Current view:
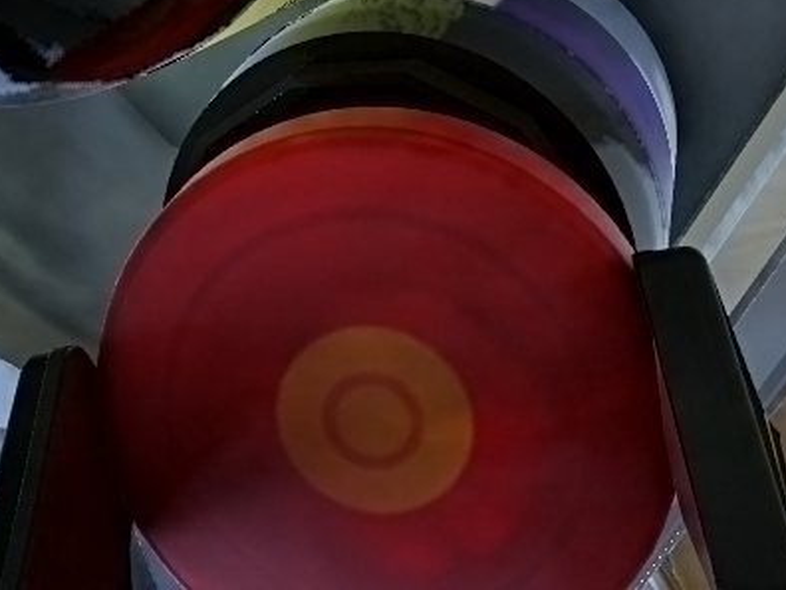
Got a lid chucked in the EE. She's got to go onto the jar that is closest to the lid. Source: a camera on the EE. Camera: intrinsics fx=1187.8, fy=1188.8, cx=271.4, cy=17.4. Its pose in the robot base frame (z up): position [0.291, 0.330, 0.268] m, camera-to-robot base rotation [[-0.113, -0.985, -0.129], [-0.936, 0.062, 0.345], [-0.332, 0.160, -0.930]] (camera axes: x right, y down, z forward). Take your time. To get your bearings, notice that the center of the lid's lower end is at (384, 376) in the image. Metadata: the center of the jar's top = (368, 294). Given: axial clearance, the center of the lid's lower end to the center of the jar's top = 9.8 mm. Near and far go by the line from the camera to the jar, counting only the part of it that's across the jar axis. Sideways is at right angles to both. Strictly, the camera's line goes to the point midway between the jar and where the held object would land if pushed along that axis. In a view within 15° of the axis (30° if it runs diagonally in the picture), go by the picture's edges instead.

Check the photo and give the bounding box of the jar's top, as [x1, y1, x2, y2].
[158, 72, 604, 507]
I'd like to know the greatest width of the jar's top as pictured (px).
469 px
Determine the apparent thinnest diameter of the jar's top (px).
410 px
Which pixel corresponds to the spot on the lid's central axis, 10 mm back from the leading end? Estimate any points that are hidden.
(374, 416)
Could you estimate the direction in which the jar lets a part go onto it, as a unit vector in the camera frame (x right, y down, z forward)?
[0.33, -0.16, 0.93]
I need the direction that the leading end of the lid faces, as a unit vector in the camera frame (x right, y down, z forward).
[0.21, -0.14, 0.97]
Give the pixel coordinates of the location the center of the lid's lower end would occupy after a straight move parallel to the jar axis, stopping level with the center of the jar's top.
(404, 341)
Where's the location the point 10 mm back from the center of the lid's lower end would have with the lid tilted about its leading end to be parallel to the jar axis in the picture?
(362, 417)
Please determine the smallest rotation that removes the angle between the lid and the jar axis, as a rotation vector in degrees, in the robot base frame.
[-8, -1, 0]
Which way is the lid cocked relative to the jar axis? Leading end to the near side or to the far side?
far side
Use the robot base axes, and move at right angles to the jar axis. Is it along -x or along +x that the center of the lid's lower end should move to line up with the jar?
+x
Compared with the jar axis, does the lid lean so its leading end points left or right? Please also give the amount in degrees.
left, 6°
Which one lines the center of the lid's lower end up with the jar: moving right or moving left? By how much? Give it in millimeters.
left, 6.6 mm
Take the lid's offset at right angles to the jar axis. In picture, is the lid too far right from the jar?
Yes
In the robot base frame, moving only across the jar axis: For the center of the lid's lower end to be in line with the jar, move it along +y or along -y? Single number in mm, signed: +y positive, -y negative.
+3.9
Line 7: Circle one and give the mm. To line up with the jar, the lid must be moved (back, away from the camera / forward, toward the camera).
Forward, toward the camera, 2.7 mm
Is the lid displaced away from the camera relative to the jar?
Yes
